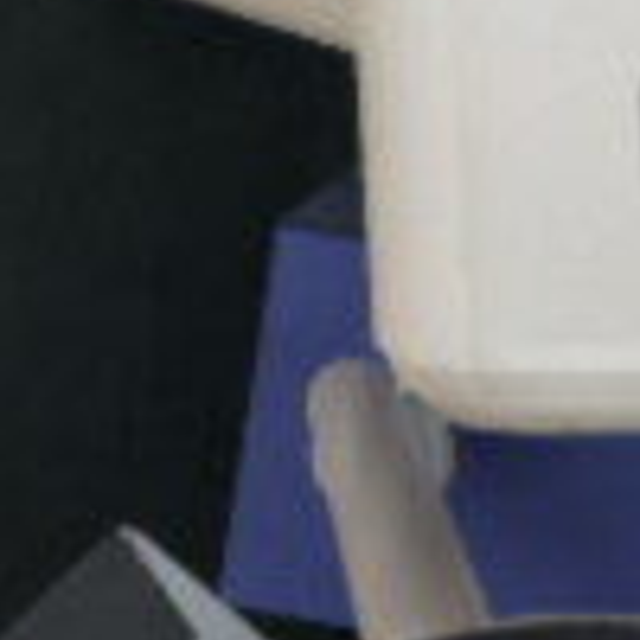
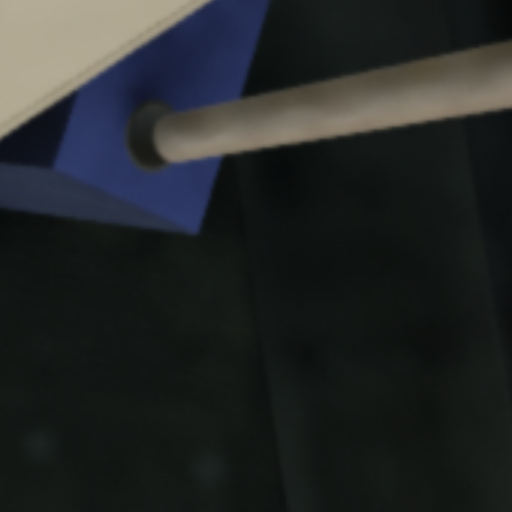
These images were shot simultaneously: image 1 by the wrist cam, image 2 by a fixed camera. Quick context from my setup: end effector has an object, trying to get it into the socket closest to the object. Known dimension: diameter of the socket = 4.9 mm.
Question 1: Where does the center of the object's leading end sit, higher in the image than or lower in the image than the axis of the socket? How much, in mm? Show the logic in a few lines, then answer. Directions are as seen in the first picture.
Leading end at (351, 398), socket at (382, 451)
Gap along the axis ≈ 4.7 mm
Pushed straight in, it lands at (367, 381)
Its miss has a component of 69.8 px up in the image
Scale that way ≈ 24.9 px/mm
Offset = 69.8 / 24.9 = 2.8 mm
So: 2.8 mm higher
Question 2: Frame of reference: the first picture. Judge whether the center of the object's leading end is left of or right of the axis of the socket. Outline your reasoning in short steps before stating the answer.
Leading end at (351, 398), socket at (382, 451)
Gap along the axis ≈ 4.7 mm
Pushed straight in, it lands at (367, 381)
Its miss has a component of 15.3 px left
Scale that way ≈ 24.79 px/mm
Offset = 15.3 / 24.79 = 0.6 mm
So: left
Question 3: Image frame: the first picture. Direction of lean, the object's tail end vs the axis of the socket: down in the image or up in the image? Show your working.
Leading end at (351, 398)
30 mm back along its center line: (414, 592)
If it were straight, that would be at (228, 523)
The difference has a component of 68.8 px down in the image
At about 29.59 px/mm, that's 68.8 / 29.59 = 2.3 mm
Its tail end leans asin(2.3 / 30) = 4° that way, so its leading end points up in the image
So: down
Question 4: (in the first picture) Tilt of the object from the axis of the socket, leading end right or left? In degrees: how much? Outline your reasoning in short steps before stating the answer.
Leading end at (351, 398)
30 mm back along its center line: (414, 592)
If it were straight, that would be at (228, 523)
The difference has a component of 182.2 px right
At about 29.44 px/mm, that's 182.2 / 29.44 = 6.2 mm
Its tail end leans asin(6.2 / 30) = 12° that way, so its leading end points left
So: 12° left
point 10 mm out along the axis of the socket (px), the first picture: (348, 491)
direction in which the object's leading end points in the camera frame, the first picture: [-0.07, -0.11, 0.99]
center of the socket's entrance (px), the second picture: (153, 136)
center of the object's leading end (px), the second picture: (164, 140)
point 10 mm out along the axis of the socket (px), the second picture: (239, 142)
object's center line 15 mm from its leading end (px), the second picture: (318, 110)
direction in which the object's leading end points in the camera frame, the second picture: [-0.63, 0.17, 0.76]
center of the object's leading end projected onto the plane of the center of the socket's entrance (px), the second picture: (124, 136)
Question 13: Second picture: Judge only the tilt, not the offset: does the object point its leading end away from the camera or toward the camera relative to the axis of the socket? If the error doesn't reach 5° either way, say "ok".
toward
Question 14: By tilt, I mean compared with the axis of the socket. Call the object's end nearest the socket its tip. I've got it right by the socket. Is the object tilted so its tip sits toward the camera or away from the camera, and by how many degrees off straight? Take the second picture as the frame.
Tip toward the camera, 6°
